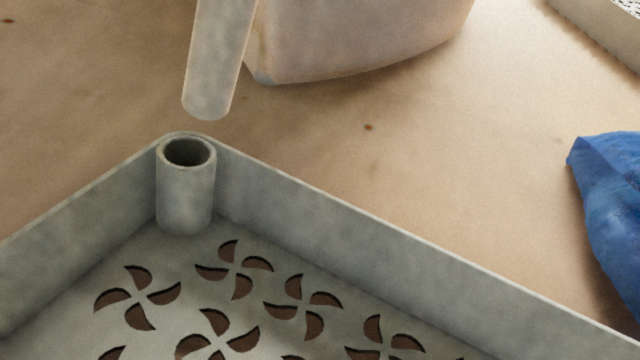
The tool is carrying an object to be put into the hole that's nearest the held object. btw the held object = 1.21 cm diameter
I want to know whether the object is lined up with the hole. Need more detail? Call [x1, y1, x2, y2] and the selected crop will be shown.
[90, 0, 320, 230]
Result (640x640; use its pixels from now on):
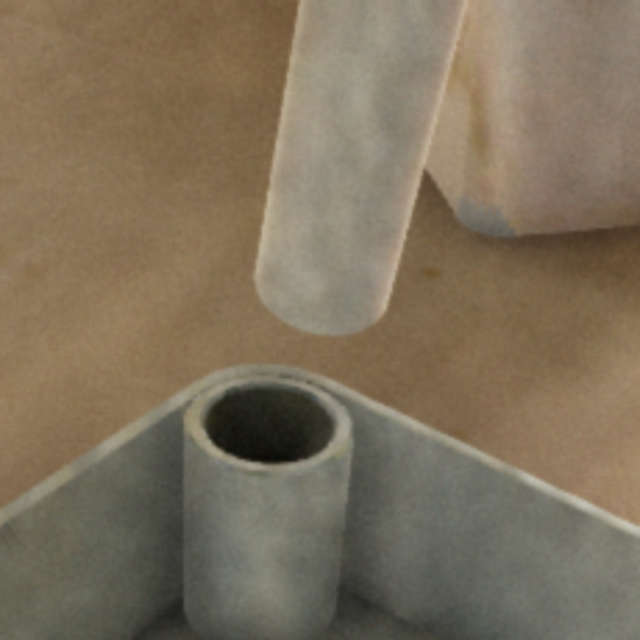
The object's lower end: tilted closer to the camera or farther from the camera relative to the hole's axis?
farther
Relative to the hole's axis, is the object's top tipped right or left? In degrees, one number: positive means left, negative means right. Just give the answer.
-5.4
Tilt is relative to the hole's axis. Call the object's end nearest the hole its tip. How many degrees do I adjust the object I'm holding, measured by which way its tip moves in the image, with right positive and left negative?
5.4°
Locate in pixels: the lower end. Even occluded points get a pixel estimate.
[321, 289]
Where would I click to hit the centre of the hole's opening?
[269, 422]
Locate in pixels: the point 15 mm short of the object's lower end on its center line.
[348, 164]
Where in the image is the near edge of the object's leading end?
[318, 336]
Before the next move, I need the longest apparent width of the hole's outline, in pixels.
130
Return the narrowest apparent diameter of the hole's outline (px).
76
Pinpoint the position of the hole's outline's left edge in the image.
[203, 417]
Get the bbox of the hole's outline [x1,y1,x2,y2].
[203, 384, 333, 462]
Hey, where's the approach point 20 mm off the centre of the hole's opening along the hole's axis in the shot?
[278, 244]
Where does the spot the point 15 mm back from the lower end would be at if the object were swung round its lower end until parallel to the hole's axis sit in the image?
[332, 140]
